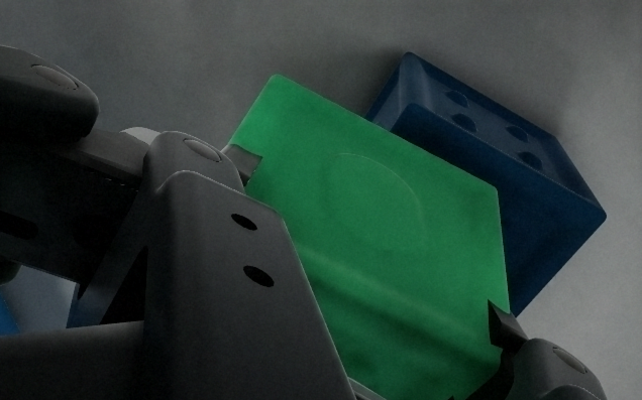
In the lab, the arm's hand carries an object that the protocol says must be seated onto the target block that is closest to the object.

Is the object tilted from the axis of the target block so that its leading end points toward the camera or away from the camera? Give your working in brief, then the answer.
If it were straight, the object would be seen about 28° from end-on
It's seen about 36° from end-on
Its rear end leans 36 - 28 = 8° away from the camera, so its leading end points toward the camera
Final answer: toward
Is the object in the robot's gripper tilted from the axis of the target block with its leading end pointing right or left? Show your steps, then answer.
Leading end at [334, 217]
20 mm back along its center line: [319, 271]
If it were straight, that would be at [325, 261]
The difference has a component of 6.5 px left
At about 4.76 px/mm, that's 6.5 / 4.76 = 1.4 mm
Its rear end leans asin(1.4 / 20) = 4° that way, so its leading end points right
Final answer: right
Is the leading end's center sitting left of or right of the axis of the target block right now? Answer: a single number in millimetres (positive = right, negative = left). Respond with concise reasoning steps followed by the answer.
Leading end at [334, 217], target block at [443, 248]
Gap along the axis ≈ 3.7 mm
Pushed straight on, it lands at [335, 210]
Its miss has a component of 108.4 px left
Scale that way ≈ 4.14 px/mm
Offset = 108.4 / 4.14 = 26.2 mm
Final answer: -26.2
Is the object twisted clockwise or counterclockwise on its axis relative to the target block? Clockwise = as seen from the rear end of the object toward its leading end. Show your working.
Across its leading end, its midline runs from [230, 165] to [434, 267]
Matched to the target block, that would run from [232, 161] to [432, 270]
So it's rolled about 2° counterclockwise
Final answer: counterclockwise
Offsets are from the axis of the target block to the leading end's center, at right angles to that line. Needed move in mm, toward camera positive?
-9.9 mm
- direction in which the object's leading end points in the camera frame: [0.18, -0.54, 0.82]
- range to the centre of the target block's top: 15.3 cm
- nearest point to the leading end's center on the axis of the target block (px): [444, 256]
